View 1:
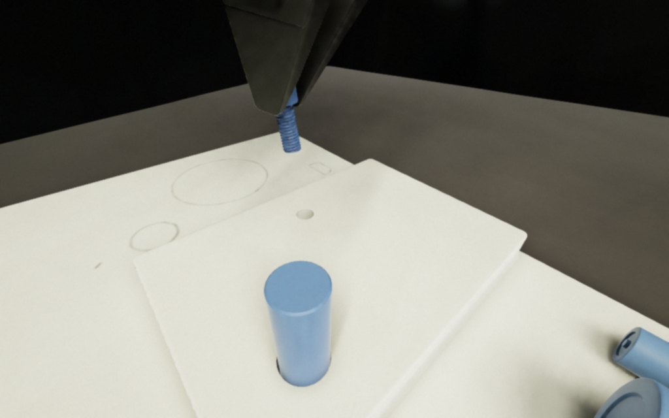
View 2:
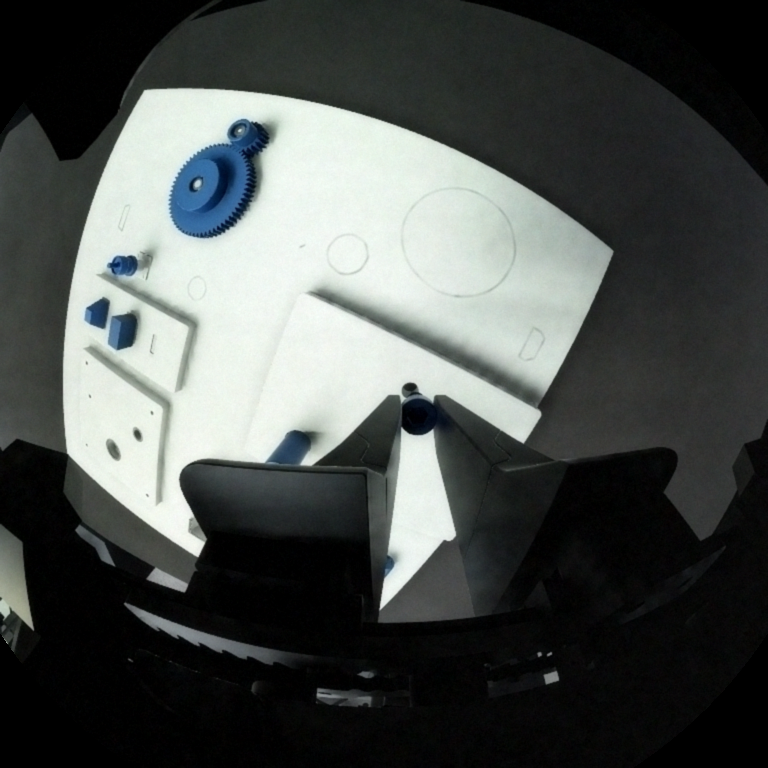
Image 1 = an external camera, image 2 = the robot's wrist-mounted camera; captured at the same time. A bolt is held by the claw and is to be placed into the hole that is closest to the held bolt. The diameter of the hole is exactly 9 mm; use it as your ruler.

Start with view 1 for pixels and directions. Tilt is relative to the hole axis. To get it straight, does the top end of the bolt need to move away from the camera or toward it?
Toward
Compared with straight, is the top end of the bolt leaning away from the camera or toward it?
Away
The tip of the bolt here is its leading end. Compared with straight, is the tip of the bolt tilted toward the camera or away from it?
The tip is tilted 4° toward the camera.
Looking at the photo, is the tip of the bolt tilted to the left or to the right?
To the right.
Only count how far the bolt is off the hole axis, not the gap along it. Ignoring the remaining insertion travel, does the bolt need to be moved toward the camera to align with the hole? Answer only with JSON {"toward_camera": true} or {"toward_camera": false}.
{"toward_camera": true}
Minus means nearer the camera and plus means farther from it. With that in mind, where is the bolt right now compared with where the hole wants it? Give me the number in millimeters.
+4 mm
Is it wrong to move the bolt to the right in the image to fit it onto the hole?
No
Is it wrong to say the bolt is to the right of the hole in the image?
Yes
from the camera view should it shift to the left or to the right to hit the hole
to the right
